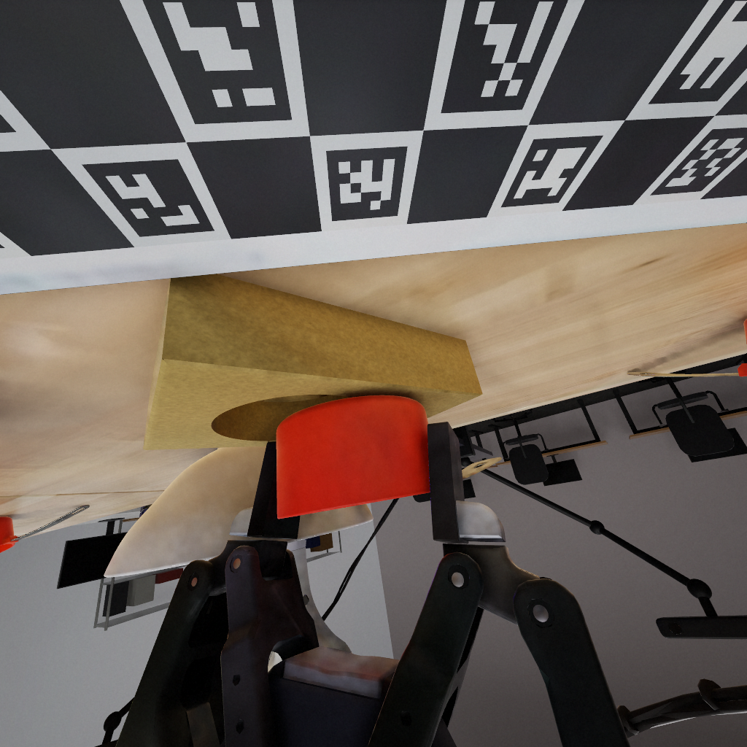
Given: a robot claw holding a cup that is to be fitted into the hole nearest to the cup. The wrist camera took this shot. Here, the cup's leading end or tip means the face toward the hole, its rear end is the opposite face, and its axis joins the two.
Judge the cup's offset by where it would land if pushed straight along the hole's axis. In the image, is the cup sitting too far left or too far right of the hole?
Right
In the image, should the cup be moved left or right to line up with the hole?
Left
